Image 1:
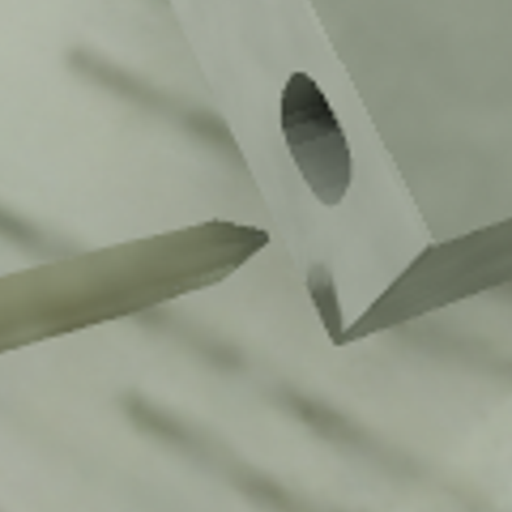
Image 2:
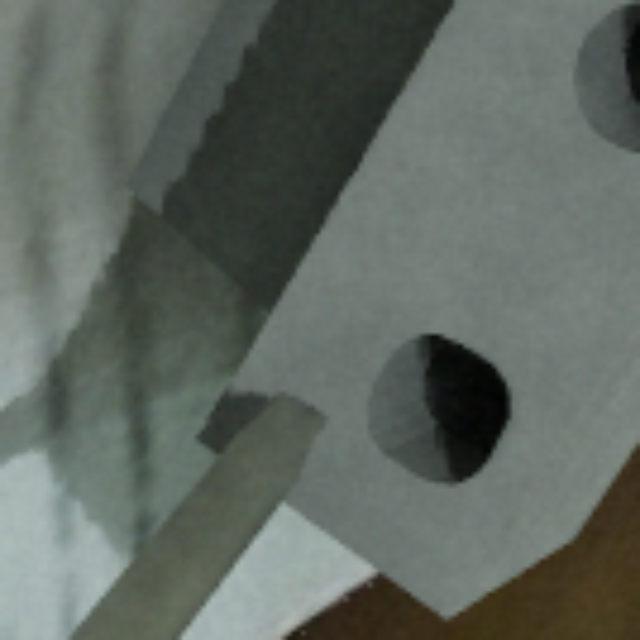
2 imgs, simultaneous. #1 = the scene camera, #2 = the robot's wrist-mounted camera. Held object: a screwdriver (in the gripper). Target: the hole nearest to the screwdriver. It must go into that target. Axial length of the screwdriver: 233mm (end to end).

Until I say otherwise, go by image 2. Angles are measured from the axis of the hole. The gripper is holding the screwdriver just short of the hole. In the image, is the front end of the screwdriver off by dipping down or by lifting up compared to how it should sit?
up
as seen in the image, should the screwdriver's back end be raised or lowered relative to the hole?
it should be raised.
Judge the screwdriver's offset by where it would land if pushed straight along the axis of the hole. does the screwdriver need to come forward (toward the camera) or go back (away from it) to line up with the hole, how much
forward, 7.8 mm
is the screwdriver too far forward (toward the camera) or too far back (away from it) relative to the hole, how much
too far back, 7.8 mm
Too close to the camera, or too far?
Too far.
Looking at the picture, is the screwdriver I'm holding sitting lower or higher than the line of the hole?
higher
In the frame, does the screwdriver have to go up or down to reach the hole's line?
It has to go down in the frame.
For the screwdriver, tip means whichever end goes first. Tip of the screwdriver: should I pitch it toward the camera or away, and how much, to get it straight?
Toward, 6°
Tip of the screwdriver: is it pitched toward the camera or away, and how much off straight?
Away, 6°
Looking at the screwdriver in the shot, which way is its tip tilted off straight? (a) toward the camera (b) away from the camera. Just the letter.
b
